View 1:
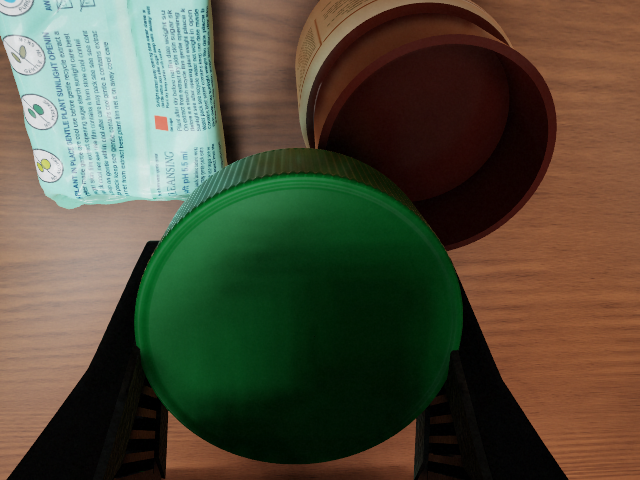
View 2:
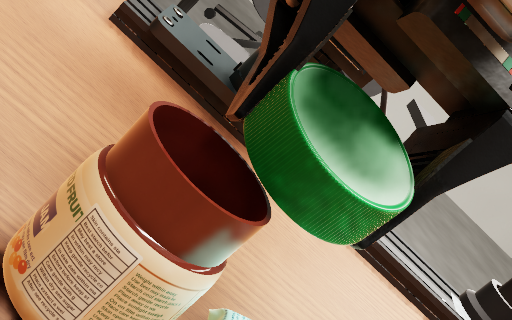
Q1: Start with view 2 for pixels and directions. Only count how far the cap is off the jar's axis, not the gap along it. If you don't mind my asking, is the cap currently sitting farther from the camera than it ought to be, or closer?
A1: farther
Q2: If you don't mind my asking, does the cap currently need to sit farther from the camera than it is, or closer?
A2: closer
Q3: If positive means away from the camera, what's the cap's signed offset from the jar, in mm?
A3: +33.7 mm
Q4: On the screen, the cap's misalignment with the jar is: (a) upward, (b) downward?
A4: (b) downward
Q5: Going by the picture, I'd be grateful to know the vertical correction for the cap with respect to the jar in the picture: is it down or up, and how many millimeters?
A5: Up, 26.6 mm
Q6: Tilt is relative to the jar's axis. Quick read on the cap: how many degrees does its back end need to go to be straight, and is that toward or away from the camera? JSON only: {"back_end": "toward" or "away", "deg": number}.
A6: {"back_end": "away", "deg": 15.5}
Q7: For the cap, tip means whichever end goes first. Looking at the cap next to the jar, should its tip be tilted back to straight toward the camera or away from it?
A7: Its tip should be tilted back toward the camera.
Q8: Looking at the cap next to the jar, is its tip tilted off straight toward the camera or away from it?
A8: Its tip is tilted off away from the camera.
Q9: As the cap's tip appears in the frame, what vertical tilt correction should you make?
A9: Tip tilted down
